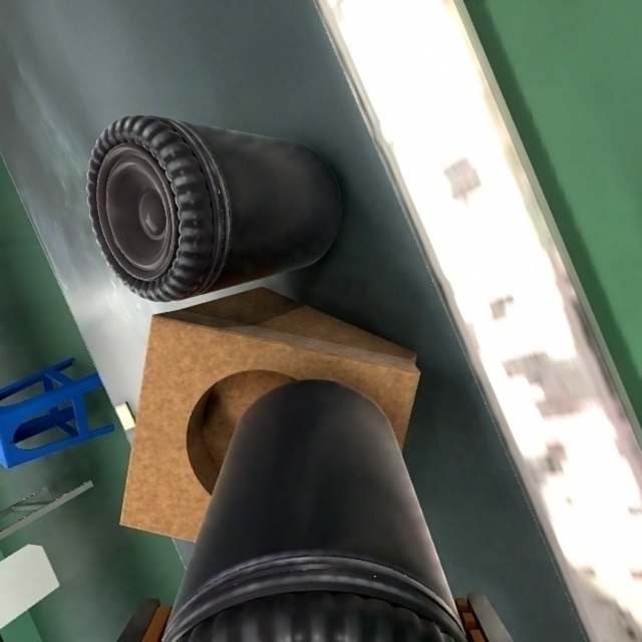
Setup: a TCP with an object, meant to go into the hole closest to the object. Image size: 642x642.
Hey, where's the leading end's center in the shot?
[313, 447]

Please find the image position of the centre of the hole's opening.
[260, 444]

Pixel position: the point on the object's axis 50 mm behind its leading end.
[314, 566]

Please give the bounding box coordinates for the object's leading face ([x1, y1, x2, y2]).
[236, 377, 390, 509]

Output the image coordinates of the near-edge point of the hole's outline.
[285, 374]

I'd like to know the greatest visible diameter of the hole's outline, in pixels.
153 px

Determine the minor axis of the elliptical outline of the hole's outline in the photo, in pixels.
144 px

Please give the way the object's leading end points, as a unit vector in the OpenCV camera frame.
[-0.02, -0.31, 0.95]

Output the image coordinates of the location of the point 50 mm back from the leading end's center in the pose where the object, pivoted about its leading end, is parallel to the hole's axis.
[297, 531]

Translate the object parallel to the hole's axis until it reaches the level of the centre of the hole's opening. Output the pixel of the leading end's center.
[315, 437]

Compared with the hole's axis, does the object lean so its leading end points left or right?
left

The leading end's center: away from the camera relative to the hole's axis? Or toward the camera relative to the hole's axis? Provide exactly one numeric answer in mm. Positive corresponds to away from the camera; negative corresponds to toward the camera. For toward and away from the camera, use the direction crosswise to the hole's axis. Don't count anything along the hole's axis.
-10

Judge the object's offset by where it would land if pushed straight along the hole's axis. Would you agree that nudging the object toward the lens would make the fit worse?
Yes

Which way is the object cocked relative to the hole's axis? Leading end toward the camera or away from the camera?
toward
